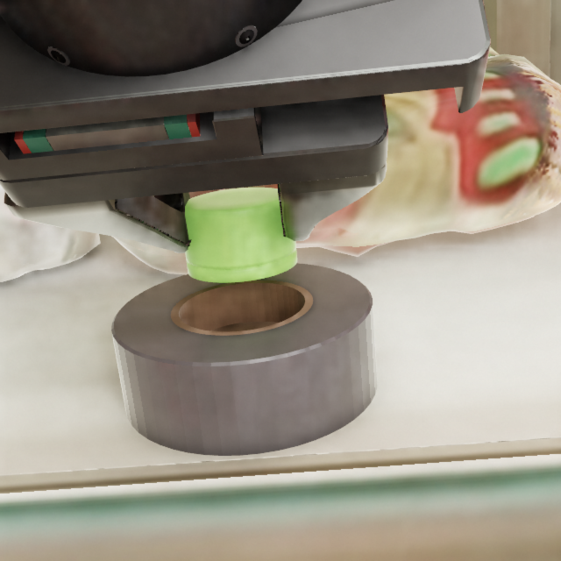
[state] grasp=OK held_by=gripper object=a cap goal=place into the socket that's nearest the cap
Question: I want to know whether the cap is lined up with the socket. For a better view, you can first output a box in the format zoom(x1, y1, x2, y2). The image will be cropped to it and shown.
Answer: zoom(120, 150, 360, 390)
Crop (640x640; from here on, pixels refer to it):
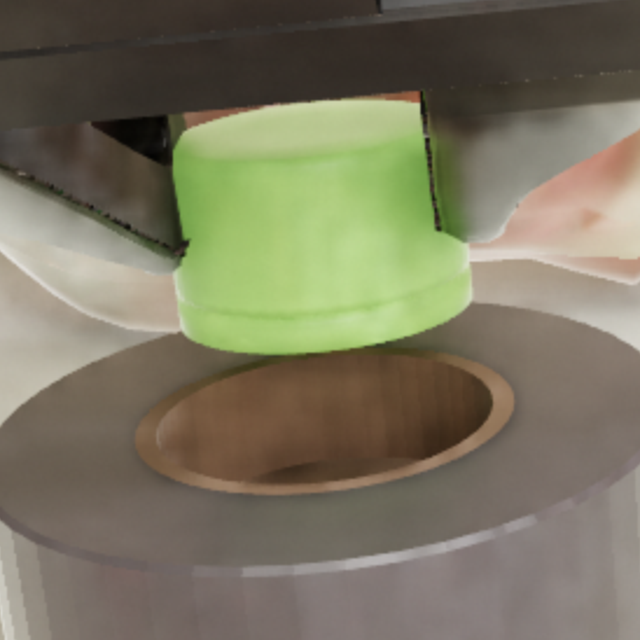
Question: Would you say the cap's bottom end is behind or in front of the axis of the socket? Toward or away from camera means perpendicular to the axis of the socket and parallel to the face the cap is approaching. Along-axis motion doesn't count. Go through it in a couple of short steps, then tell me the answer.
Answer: Leading end at [327, 311], socket at [324, 415]
Gap along the axis ≈ 4.7 mm
Pushed straight in, it lands at [332, 355]
Its miss has a component of 58.3 px away from the viewer
Scale that way ≈ 3.63 px/mm
Offset = 58.3 / 3.63 = 16.1 mm
Answer: Behind
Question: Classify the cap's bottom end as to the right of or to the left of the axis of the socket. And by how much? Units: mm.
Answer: Right, 1.4 mm
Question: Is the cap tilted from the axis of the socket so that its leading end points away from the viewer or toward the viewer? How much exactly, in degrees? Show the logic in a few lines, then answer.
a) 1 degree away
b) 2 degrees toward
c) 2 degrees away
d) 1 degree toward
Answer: If it were straight, the cap would be seen about 71° from end-on
It's seen about 73° from end-on
Its top leans 73 - 71 = 2° away from the viewer, so its leading end points toward the viewer
Answer: b
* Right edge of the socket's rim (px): [492, 395]
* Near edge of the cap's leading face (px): [332, 355]
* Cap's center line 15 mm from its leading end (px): [310, 167]
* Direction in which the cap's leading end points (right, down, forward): [0.10, 0.95, 0.30]
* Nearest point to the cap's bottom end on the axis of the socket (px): [319, 368]
